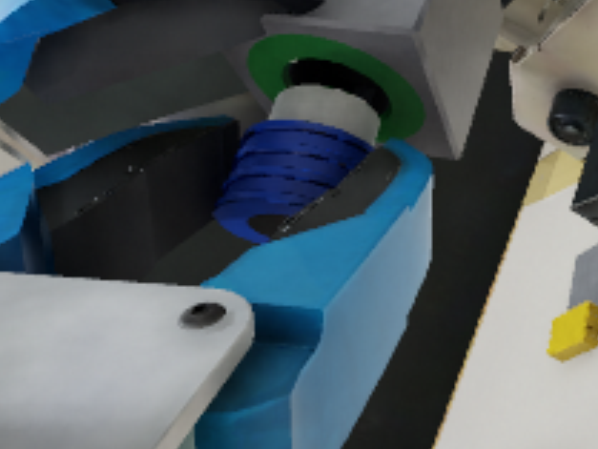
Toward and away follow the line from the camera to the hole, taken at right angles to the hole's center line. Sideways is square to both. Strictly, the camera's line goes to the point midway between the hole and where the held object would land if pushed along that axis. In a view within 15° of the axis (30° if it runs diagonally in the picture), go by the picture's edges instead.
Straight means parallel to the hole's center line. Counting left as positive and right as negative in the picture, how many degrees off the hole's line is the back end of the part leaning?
-6°
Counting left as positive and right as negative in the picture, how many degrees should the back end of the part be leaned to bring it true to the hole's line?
6°
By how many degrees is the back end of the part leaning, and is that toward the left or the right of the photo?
6°, toward the right.
